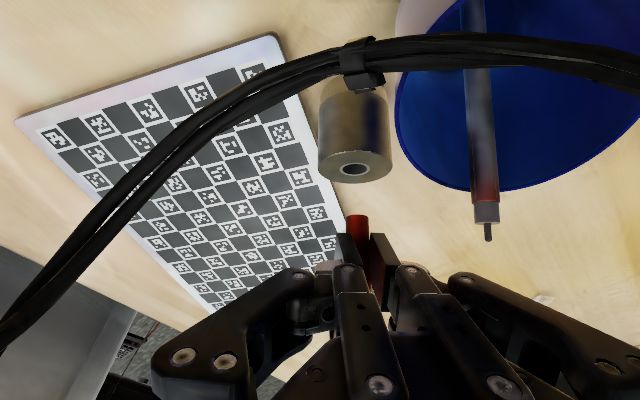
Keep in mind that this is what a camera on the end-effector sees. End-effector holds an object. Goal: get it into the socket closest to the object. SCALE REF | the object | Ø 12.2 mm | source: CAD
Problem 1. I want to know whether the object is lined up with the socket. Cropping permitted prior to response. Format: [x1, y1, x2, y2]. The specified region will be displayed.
[280, 130, 410, 260]
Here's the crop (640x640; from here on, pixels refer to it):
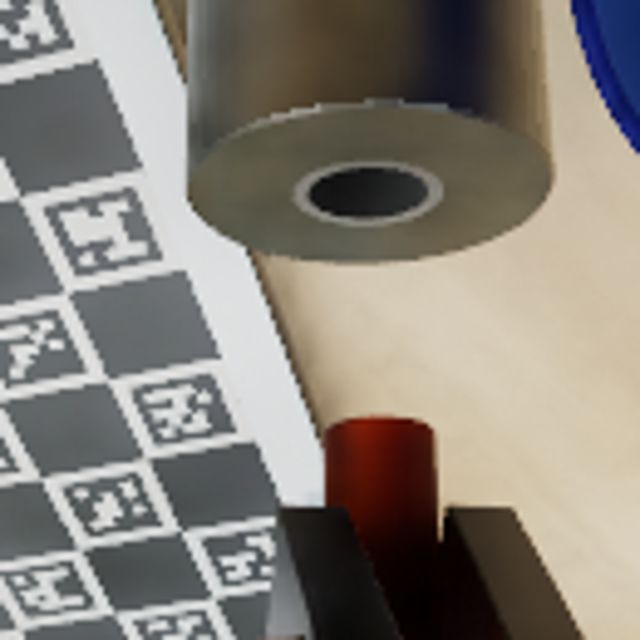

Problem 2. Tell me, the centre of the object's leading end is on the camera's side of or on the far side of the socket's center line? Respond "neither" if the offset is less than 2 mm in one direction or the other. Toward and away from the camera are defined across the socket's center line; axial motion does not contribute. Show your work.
Leading end at (378, 429), socket at (368, 194)
Gap along the axis ≈ 30.3 mm
Pushed straight in, it lands at (372, 175)
Its miss has a component of 18.3 px towards the camera
Scale that way ≈ 3.78 px/mm
Offset = 18.3 / 3.78 = 4.8 mm
Answer: Camera's side
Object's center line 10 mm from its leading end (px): (381, 520)
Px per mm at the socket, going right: 8.6
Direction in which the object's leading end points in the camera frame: [0.01, -0.94, 0.33]
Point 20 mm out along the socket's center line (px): (372, 355)
